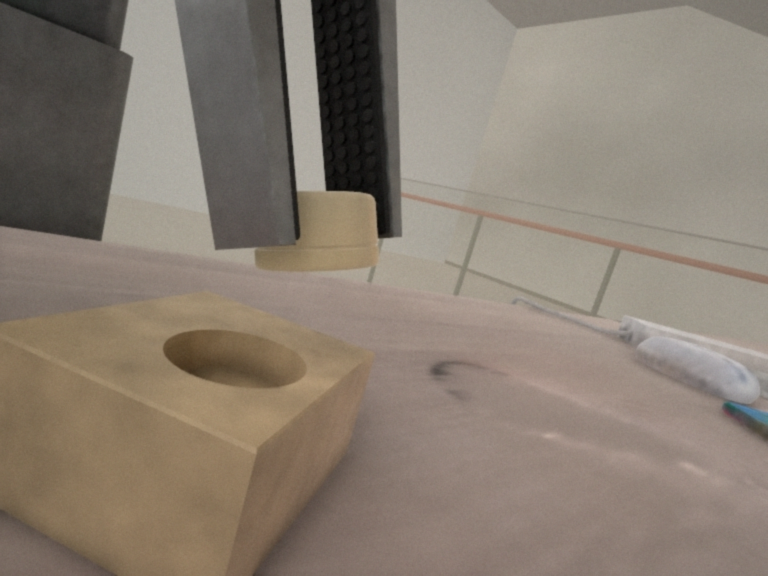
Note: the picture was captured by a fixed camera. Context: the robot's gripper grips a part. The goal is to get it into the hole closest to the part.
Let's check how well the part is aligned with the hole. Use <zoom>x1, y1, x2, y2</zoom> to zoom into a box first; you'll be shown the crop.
<zoom>70, 90, 430, 450</zoom>
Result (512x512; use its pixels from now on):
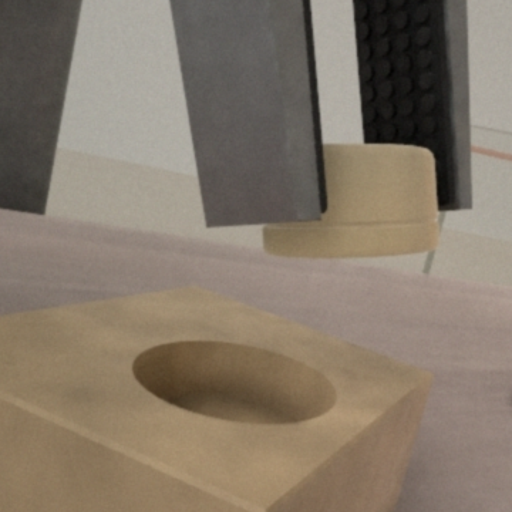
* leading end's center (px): (353, 249)
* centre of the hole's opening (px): (240, 377)
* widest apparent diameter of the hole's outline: 207 px
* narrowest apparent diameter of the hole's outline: 77 px
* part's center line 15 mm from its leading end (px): (350, 162)
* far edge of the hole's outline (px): (253, 346)
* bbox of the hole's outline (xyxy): [132, 340, 337, 423]
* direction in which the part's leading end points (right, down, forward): [0.01, 0.99, 0.14]
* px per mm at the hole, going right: 6.6
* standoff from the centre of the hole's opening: 0.022 m
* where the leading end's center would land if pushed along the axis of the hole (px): (322, 367)
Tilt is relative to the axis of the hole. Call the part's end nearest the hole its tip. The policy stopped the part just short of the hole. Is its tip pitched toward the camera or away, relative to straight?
Its tip is pitched toward the camera.
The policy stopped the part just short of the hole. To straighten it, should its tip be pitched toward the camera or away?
Its tip should be pitched away from the camera.
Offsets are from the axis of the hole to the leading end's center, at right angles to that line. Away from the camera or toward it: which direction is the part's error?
Away from the camera.
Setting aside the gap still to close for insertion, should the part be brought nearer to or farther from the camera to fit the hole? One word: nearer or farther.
nearer
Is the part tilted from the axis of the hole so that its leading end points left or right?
right
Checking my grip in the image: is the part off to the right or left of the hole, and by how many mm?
Right, 13 mm
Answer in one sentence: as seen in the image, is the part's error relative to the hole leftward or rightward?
Its error is rightward.
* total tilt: 17 degrees
